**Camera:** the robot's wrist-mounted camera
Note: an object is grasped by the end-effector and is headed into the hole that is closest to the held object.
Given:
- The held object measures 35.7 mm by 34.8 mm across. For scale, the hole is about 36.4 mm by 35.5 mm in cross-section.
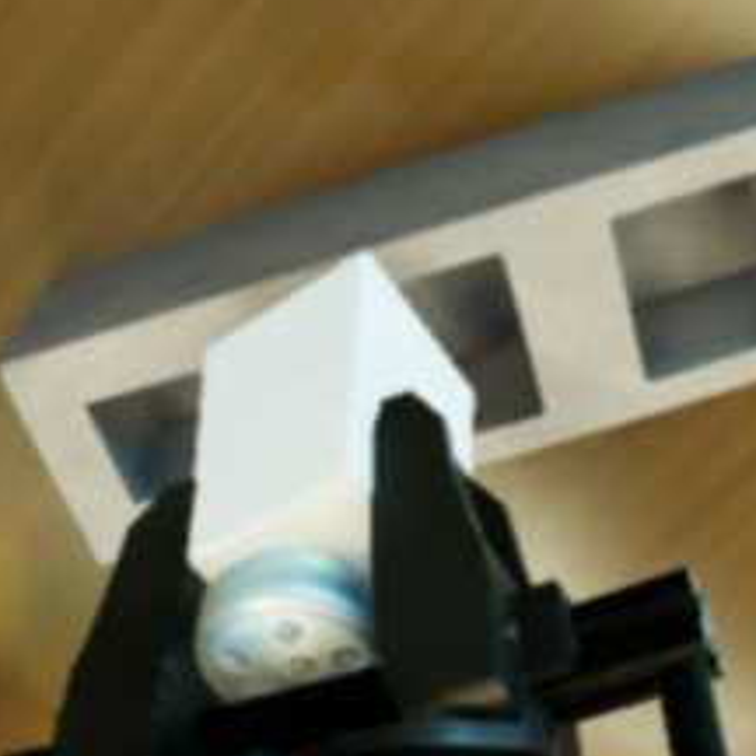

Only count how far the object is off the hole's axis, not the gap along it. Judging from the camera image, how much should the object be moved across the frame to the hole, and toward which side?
17 mm toward the right
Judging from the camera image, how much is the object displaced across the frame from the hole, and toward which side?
17 mm toward the left
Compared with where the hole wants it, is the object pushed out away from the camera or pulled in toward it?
Pulled in
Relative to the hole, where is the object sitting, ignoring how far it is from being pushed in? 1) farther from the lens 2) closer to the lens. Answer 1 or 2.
2
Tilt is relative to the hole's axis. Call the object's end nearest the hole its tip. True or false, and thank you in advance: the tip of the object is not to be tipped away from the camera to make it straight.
False
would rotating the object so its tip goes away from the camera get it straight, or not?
yes
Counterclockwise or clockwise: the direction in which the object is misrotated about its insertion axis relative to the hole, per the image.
counterclockwise
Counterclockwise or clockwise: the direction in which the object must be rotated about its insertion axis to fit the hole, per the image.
clockwise
